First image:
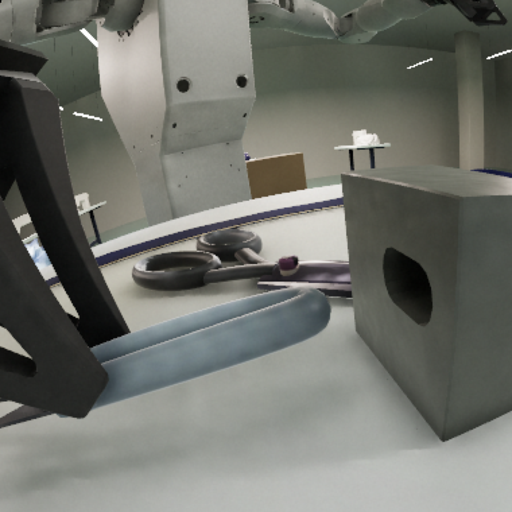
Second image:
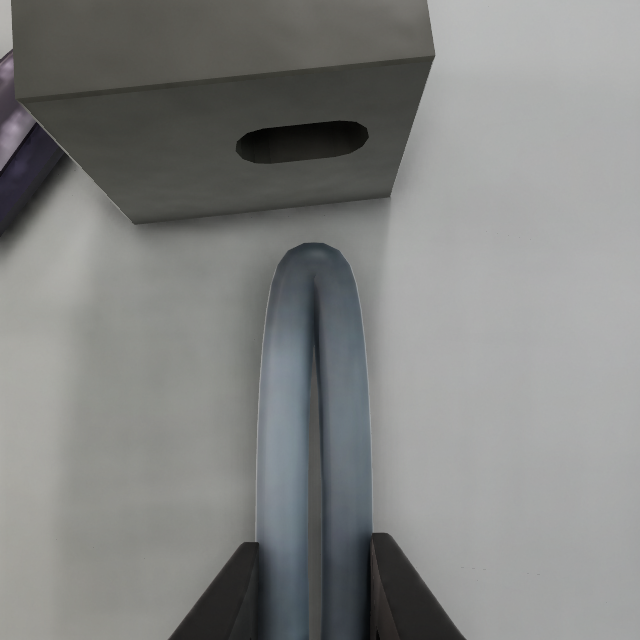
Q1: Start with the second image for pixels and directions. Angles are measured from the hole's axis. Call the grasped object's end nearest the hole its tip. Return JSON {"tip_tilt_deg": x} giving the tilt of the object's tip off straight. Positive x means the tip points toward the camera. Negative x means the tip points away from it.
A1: {"tip_tilt_deg": 4}
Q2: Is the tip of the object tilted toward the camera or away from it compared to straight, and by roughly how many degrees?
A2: Toward the camera, 4°
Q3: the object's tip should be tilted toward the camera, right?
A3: no
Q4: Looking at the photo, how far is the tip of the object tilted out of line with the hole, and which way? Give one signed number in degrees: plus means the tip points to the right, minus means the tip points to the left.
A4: 6°
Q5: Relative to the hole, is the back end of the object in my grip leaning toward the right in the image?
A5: No
